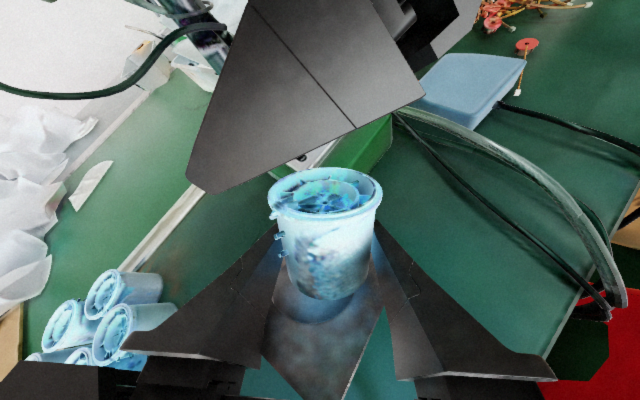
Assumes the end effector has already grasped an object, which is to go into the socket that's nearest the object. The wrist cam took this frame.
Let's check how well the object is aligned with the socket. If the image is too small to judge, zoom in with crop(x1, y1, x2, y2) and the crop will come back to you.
crop(230, 100, 470, 340)
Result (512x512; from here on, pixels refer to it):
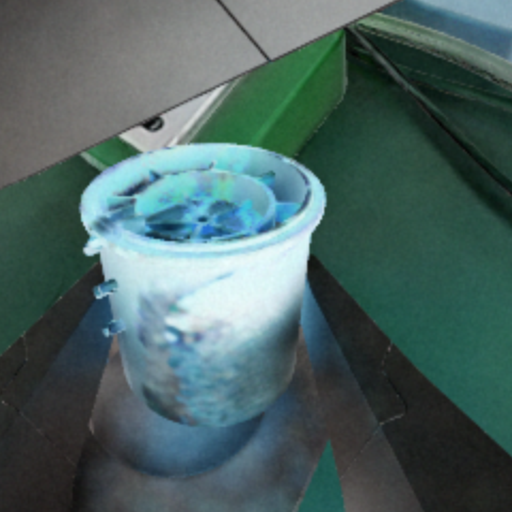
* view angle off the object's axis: 41°
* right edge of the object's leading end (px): x=293, y=342
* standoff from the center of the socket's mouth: 5.4 mm
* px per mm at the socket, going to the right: 3.3
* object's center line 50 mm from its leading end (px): x=201, y=201
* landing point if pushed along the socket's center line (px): x=208, y=356

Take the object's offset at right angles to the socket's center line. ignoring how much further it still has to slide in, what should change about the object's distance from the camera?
make it closer
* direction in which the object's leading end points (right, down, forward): [0.05, 0.86, 0.52]

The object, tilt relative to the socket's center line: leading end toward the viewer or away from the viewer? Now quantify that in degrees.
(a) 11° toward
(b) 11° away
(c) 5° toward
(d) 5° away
a
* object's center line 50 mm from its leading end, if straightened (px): x=210, y=226
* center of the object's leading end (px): x=208, y=347
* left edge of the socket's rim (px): x=82, y=375
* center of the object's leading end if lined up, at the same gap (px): x=174, y=362
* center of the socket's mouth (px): x=175, y=371
